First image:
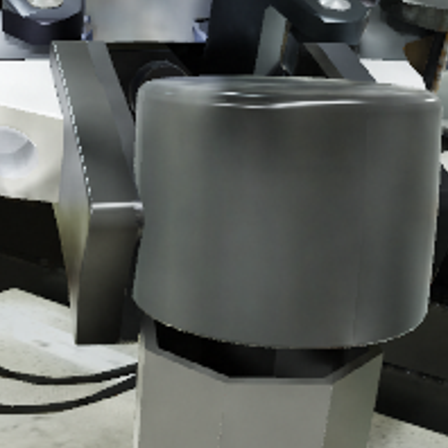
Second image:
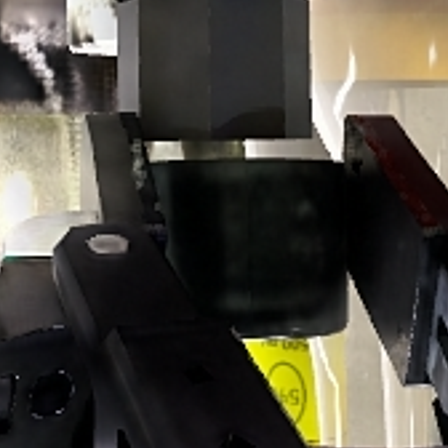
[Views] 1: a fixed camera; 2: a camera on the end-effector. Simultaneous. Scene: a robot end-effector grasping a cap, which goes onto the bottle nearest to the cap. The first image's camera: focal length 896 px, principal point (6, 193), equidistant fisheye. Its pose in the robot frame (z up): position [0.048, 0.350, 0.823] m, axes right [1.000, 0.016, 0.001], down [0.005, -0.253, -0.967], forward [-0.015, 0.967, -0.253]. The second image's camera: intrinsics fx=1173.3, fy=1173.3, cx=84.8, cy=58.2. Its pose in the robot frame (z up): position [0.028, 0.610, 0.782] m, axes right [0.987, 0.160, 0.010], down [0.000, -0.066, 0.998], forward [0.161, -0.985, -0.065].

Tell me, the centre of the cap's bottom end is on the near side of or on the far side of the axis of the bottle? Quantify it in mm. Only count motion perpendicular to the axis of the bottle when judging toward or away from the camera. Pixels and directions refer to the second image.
0.3 mm to the near side

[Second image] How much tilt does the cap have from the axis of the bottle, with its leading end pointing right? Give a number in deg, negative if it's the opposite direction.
-1

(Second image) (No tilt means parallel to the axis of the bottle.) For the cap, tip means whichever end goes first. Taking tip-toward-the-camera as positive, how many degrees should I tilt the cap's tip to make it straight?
4 degrees

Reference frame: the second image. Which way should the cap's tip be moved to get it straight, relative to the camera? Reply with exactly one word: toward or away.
toward

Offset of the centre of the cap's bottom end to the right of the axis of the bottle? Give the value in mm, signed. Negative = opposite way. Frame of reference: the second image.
2.4

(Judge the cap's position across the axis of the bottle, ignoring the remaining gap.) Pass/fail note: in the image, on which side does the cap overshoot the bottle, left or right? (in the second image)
Right
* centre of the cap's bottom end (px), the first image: (278, 300)
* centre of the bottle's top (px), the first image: (258, 331)
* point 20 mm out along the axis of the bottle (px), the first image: (273, 158)
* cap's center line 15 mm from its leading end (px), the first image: (286, 169)
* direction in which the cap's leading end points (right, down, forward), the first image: [0.01, 0.98, 0.19]
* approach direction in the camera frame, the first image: [0.00, 0.97, 0.25]
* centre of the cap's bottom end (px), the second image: (231, 163)
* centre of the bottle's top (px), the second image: (214, 140)
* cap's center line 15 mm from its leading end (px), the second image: (233, 265)
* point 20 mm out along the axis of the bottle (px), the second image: (216, 275)
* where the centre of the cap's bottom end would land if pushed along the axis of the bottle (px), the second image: (230, 140)
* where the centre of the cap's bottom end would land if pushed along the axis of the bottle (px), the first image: (275, 327)
